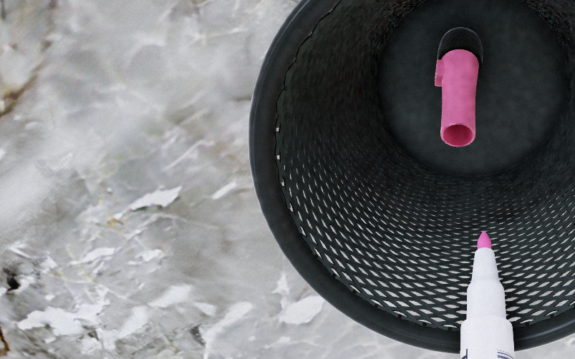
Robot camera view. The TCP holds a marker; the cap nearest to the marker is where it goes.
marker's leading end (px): (484, 231)
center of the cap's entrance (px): (458, 135)
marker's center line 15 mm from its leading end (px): (485, 286)
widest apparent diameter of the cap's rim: 30 px
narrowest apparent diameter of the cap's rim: 21 px
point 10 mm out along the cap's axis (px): (457, 159)
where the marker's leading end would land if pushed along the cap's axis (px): (481, 135)
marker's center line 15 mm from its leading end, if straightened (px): (485, 289)
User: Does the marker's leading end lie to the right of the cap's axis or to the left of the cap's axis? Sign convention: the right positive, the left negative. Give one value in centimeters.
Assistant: +0.71
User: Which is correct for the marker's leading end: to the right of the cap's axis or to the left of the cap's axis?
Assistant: right
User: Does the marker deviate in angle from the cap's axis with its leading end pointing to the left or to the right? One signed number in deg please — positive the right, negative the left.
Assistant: +0.4
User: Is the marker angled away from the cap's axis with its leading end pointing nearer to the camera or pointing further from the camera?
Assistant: further
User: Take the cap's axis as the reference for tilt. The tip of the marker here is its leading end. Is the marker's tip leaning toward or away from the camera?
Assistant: It's leaning away from the camera.
